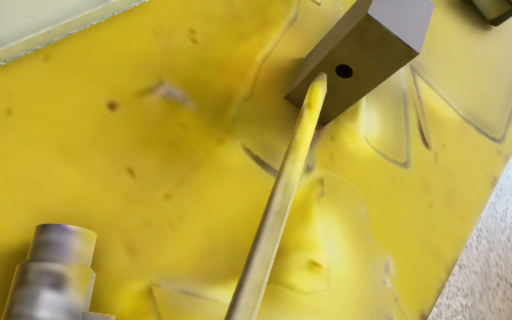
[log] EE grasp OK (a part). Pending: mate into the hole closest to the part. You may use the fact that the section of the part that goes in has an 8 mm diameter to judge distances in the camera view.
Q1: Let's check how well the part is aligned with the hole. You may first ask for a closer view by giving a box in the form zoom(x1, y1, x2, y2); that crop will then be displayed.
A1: zoom(270, 0, 410, 140)
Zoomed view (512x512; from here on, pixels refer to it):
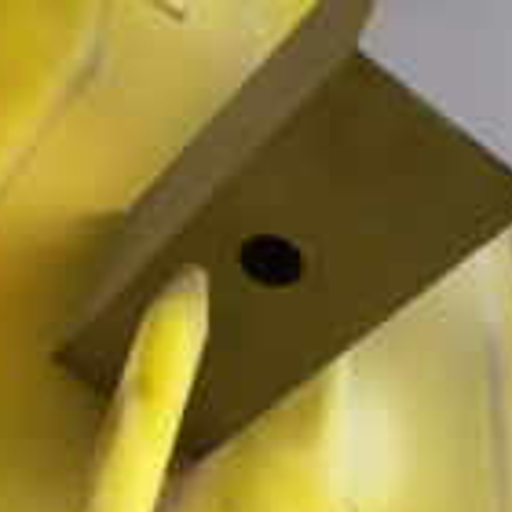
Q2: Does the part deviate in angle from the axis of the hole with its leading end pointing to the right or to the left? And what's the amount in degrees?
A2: 4° left
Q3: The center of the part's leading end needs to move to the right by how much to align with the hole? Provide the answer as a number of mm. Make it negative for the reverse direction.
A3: +8.6
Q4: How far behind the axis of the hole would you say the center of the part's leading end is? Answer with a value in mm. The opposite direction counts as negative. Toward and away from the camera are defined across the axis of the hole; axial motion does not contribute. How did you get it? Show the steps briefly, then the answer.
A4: Leading end at (192, 276), hole at (270, 261)
Gap along the axis ≈ 15.6 mm
Pushed straight in, it lands at (228, 200)
Its miss has a component of 39.6 px toward the viewer
Scale that way ≈ 5.66 px/mm
Offset = 39.6 / 5.66 = 7.0 mm
Answer: -7.0
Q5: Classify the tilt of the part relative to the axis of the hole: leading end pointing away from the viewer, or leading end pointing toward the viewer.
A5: away
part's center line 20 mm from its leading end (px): (161, 368)
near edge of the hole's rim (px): (281, 238)
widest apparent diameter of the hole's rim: 66 px
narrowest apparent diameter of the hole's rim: 50 px
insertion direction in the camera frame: [0.40, -0.76, 0.51]
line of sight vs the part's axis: 34°
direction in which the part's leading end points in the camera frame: [0.30, -0.69, 0.66]
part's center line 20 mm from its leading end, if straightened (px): (141, 383)
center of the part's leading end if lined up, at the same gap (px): (237, 338)
